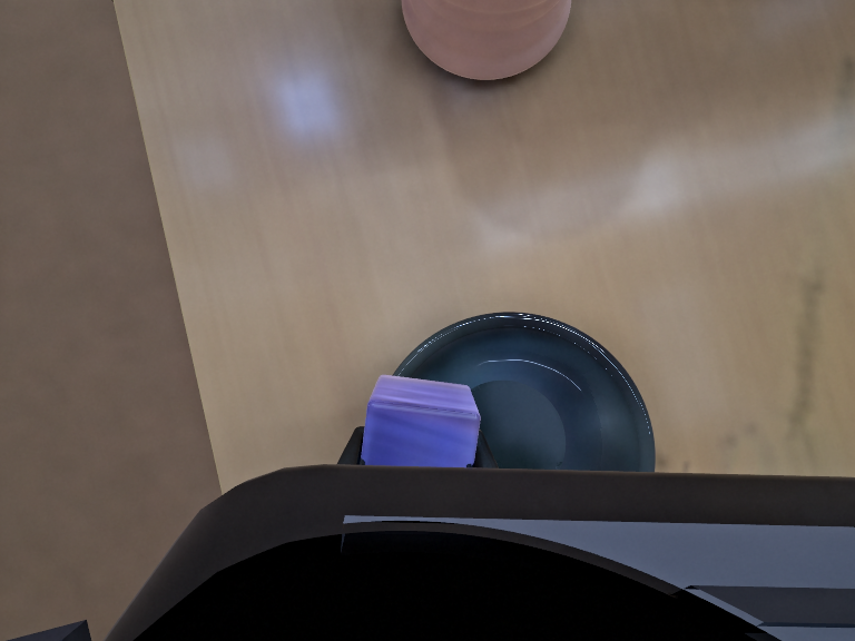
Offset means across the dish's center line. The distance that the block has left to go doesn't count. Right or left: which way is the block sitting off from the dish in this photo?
left
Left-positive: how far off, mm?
29.6 mm
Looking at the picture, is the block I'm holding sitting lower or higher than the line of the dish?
higher
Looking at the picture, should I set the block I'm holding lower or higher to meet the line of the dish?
lower
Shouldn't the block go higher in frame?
No
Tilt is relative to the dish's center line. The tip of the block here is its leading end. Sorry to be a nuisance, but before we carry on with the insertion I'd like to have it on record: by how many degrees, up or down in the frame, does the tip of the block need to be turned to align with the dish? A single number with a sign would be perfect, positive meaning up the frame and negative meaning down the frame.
-8°
